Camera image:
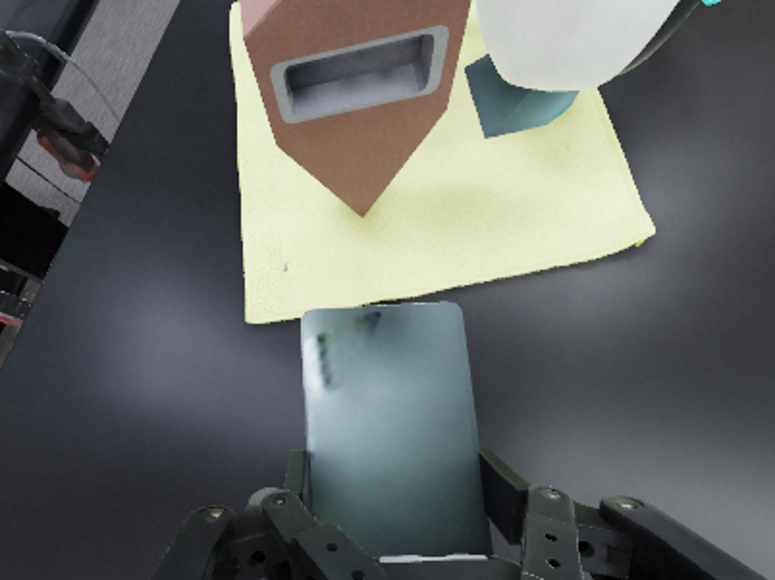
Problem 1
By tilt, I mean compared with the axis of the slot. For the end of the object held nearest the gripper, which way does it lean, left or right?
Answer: left

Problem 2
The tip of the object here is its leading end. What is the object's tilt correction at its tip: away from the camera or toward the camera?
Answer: The tip needs 3° away from the camera.

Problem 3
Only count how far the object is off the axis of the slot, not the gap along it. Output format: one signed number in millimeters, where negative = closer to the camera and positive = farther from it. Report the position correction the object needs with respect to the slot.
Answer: -8

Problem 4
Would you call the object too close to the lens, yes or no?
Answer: No

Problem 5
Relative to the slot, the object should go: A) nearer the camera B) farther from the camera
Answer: A

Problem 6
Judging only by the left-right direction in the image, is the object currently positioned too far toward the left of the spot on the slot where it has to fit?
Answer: Yes

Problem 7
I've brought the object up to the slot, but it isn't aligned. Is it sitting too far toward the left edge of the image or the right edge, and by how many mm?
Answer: The left edge, 11 mm
